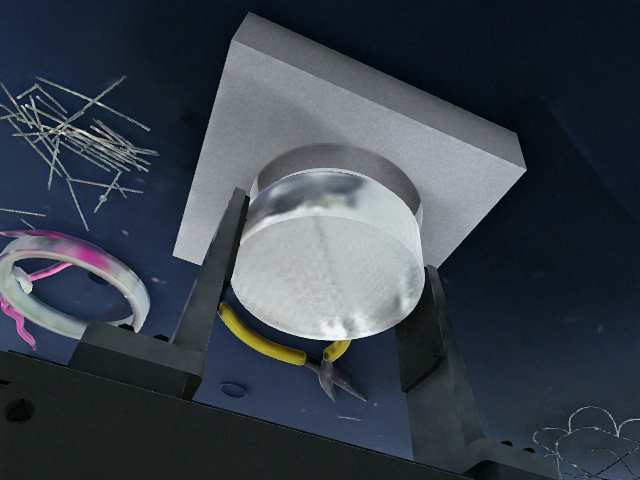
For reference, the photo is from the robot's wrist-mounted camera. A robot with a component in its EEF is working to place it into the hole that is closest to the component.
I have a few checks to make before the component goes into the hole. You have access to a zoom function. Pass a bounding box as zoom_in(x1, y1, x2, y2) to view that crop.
zoom_in(190, 50, 500, 360)
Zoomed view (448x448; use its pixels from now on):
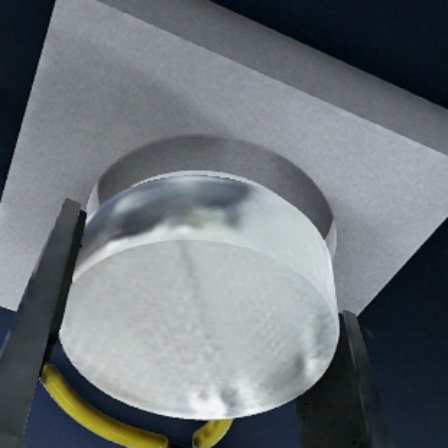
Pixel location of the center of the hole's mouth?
[208, 240]
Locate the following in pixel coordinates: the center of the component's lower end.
[201, 259]
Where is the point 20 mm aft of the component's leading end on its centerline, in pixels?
[196, 312]
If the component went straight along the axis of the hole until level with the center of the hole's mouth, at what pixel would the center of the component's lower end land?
[204, 240]
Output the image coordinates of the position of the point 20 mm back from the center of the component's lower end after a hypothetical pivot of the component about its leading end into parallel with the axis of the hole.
[192, 311]
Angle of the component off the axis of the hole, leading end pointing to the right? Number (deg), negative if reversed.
-3.4
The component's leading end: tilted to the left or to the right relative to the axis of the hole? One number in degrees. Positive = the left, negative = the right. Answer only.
3.4
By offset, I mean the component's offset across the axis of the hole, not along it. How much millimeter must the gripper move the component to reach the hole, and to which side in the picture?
1.2 mm to the right
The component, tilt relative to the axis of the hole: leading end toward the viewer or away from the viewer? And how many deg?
0.4° toward
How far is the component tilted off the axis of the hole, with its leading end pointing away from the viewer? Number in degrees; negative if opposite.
-0.4
